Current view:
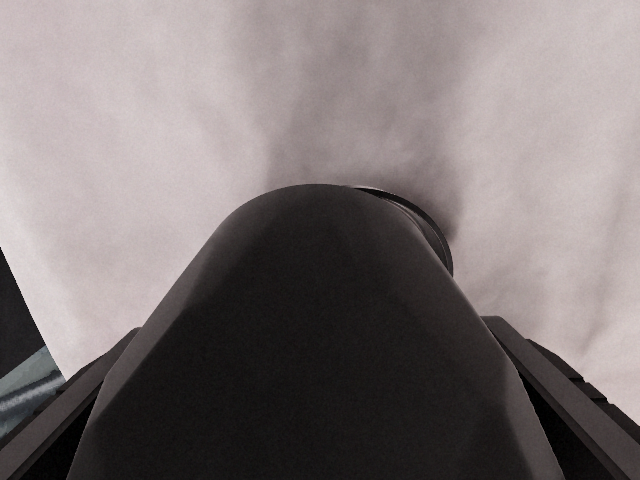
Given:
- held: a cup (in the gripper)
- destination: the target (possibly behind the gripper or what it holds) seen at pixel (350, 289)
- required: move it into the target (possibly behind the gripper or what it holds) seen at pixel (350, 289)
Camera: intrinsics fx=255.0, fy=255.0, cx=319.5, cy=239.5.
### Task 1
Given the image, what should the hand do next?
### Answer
Tilt the cup's rear end 5.6° nearer to the camera, pivoting on its leading end. Shift the cup 12.1 mm to the right and 10.4 mm further from the camera. Then guide it straight in.
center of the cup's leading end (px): x=317, y=297
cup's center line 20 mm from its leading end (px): x=316, y=349
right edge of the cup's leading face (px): x=435, y=288
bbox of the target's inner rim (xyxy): [254, 194, 447, 360]
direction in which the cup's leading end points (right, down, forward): [0.01, -0.47, 0.88]
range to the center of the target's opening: 10.7 cm
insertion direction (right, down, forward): [0.00, -0.38, 0.93]
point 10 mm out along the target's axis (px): x=353, y=304

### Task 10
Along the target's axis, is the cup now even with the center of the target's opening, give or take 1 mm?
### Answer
no
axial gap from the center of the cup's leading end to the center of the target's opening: 18.6 mm
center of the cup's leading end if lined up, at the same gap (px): x=356, y=320
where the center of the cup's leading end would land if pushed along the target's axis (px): x=318, y=269
